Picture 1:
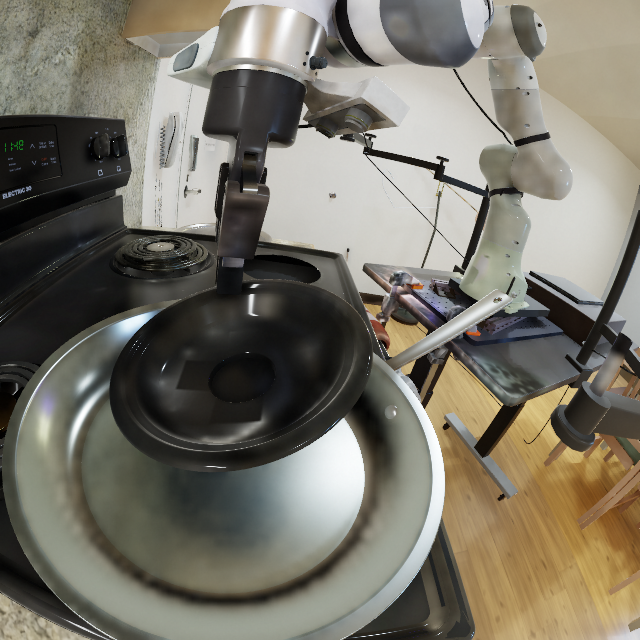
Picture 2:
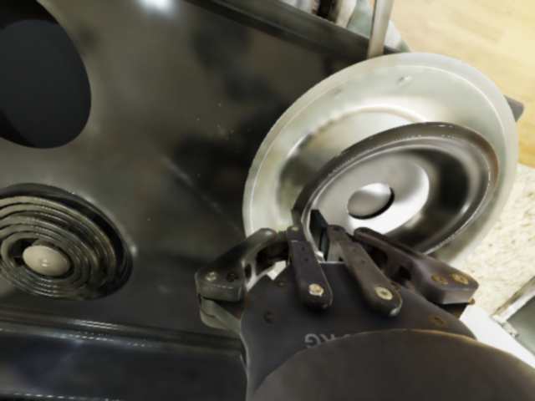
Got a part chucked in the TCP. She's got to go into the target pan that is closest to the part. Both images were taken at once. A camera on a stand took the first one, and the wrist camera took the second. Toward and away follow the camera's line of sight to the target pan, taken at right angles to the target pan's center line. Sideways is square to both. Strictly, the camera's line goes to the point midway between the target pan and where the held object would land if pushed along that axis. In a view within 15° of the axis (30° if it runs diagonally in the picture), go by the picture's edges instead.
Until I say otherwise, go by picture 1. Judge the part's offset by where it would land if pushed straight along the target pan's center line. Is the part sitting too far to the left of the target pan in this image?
No

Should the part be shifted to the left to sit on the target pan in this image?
Yes

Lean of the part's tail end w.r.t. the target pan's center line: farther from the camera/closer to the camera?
closer

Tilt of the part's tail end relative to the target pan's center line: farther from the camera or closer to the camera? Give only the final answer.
closer

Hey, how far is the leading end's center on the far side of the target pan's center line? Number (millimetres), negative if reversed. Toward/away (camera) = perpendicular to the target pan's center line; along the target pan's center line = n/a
20

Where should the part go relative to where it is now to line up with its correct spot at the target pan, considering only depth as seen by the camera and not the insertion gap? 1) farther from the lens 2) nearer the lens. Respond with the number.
2

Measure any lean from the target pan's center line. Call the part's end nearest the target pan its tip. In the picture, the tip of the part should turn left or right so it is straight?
left

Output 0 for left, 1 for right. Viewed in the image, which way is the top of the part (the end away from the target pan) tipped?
0

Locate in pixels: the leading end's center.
(242, 380)

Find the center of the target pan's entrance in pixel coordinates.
(224, 408)

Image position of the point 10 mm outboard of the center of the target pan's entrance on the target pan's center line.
(224, 398)

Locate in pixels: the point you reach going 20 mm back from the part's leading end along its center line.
(236, 359)

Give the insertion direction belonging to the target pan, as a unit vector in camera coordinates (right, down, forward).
[-0.18, 0.86, 0.48]

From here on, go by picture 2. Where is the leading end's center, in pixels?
(367, 200)

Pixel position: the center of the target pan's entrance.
(376, 209)

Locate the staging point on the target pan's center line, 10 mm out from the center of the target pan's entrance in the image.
(381, 212)

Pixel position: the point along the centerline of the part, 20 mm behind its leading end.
(377, 211)

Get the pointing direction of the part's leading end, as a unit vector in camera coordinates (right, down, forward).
[-0.04, -0.59, 0.80]

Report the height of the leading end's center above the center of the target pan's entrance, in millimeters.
9

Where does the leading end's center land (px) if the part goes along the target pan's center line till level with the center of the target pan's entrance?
(363, 197)

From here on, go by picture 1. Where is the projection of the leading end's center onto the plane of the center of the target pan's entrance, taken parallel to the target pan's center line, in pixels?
(242, 389)

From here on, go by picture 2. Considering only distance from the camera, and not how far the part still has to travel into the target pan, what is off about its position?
It is too close to the camera

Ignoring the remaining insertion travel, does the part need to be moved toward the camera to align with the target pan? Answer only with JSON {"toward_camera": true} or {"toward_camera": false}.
{"toward_camera": false}
